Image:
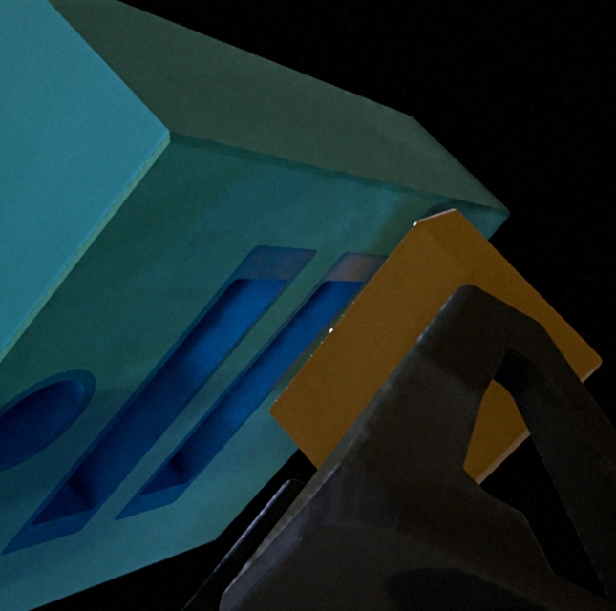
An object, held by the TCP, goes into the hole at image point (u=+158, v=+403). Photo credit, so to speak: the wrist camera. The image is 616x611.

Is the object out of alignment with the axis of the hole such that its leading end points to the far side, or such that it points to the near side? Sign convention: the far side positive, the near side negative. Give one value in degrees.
-3
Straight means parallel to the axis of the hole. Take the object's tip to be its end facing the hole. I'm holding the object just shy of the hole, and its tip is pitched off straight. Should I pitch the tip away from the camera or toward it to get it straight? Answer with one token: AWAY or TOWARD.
AWAY
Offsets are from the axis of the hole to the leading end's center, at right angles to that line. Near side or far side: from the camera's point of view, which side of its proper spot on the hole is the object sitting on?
Far side
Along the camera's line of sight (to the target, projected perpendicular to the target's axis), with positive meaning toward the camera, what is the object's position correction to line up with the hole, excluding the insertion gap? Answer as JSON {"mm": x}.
{"mm": 23.0}
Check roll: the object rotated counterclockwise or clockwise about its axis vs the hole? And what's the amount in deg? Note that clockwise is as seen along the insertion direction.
16° counterclockwise
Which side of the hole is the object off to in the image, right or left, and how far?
Right, 32.5 mm
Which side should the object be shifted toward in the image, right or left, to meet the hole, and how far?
Left, 32.5 mm
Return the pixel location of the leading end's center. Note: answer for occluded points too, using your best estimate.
(357, 313)
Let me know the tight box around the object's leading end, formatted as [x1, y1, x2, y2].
[265, 206, 456, 411]
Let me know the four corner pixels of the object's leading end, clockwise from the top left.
(416, 219), (456, 206), (308, 390), (265, 411)
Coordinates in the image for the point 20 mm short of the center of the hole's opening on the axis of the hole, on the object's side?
(243, 505)
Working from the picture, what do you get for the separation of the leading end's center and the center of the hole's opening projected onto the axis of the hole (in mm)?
3.1
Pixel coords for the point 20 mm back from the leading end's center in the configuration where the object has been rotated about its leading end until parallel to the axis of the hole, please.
(437, 398)
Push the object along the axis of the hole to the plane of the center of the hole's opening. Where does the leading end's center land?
(344, 300)
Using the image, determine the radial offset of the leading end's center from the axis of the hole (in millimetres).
39.9
